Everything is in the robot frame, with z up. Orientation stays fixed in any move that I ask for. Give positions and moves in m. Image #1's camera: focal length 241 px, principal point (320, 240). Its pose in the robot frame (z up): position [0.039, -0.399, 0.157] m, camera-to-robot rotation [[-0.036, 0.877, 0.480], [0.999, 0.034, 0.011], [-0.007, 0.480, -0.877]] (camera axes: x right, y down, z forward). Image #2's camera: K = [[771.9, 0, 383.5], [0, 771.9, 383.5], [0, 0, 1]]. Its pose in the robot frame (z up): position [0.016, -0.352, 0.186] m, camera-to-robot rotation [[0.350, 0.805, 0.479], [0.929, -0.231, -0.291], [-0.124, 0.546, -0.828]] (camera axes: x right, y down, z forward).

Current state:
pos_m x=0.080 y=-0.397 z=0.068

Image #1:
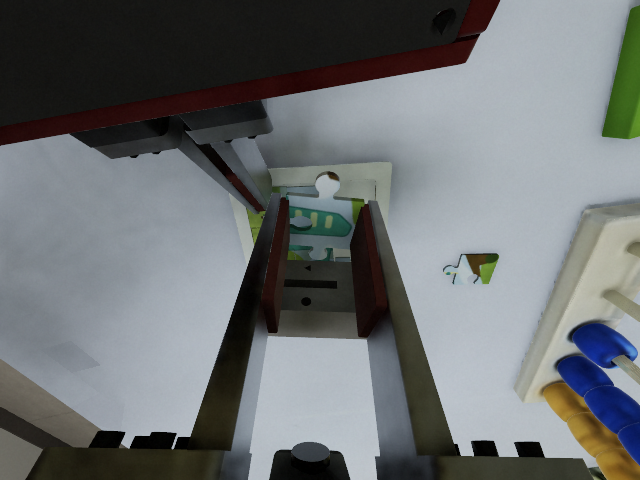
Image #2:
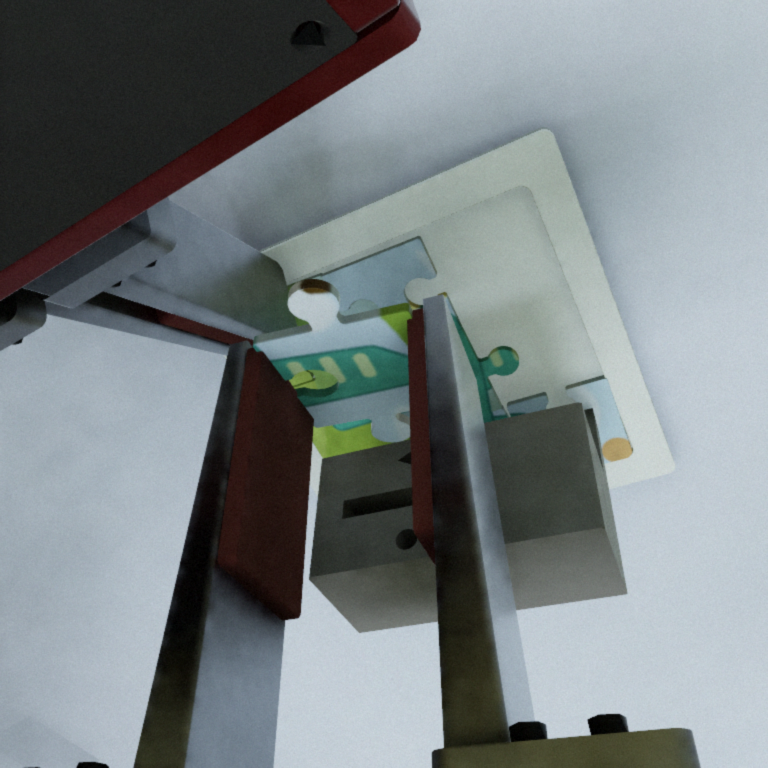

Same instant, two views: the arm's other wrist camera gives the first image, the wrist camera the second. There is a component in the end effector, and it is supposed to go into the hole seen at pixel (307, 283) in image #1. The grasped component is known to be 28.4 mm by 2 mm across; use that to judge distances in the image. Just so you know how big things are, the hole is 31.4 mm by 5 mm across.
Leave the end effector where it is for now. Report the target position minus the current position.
x=0.000 y=0.000 z=0.000

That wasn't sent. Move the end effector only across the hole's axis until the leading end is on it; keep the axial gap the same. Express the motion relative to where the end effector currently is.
x=0.000 y=-0.005 z=0.002
